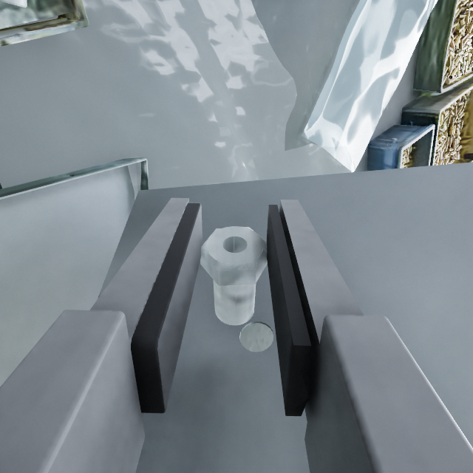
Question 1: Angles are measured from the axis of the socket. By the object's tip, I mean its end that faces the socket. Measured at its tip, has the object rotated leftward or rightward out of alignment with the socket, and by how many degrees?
Leftward, 7°

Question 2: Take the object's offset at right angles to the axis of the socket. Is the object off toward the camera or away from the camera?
toward the camera

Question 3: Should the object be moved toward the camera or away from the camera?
away from the camera

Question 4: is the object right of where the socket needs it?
no

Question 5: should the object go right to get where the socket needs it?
yes

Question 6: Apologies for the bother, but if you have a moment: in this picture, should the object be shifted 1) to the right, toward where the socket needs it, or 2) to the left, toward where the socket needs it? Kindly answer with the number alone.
1
